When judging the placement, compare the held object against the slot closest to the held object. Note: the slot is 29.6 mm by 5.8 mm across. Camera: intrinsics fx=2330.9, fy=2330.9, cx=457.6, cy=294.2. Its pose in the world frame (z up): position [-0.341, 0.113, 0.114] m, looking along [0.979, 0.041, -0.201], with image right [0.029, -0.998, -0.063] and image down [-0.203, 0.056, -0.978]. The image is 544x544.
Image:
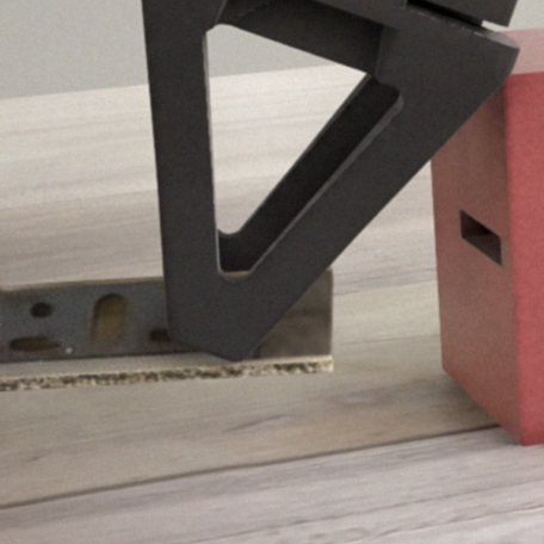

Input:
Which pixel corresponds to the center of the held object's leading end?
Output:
(332, 317)
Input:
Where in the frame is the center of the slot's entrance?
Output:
(480, 236)
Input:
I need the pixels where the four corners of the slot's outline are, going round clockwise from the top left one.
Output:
(459, 208), (500, 237), (501, 267), (461, 236)
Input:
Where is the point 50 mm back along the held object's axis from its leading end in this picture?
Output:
(69, 333)
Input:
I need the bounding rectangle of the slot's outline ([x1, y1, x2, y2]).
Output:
[459, 208, 501, 267]
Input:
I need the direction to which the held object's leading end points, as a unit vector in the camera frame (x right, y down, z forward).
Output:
[1.00, -0.06, 0.00]
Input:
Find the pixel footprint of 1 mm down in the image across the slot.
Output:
5.2
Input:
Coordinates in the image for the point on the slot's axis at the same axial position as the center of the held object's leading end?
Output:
(322, 254)
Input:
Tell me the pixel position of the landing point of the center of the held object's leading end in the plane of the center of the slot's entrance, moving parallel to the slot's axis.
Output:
(491, 299)
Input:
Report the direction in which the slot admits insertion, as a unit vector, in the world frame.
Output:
[0.28, -0.96, 0.00]
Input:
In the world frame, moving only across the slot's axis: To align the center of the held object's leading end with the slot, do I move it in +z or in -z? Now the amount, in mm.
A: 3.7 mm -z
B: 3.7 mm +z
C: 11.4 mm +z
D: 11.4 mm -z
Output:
C
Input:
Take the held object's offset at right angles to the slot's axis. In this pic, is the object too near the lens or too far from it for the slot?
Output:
Too near
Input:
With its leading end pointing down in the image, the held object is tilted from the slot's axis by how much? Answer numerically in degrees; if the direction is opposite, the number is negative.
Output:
3.0
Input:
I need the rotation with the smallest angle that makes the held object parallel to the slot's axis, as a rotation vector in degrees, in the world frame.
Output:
[0, 0, 14]
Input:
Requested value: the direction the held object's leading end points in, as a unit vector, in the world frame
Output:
[0.04, -1.00, 0.00]
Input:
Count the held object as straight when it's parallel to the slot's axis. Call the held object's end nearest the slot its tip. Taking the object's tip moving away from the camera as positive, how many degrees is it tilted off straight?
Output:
-14.0°
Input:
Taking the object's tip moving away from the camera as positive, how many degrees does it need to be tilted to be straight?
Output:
14.0°
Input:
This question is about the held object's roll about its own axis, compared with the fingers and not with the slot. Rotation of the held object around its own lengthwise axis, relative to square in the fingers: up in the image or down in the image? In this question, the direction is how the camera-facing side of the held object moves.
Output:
down
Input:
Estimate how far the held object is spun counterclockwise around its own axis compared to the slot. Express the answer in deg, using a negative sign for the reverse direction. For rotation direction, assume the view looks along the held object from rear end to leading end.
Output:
-27.7
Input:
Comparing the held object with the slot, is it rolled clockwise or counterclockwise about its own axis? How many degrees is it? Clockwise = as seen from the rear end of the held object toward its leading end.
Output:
clockwise, 27.7°
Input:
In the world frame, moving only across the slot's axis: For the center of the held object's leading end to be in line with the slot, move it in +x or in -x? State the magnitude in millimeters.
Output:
+x, 5.4 mm
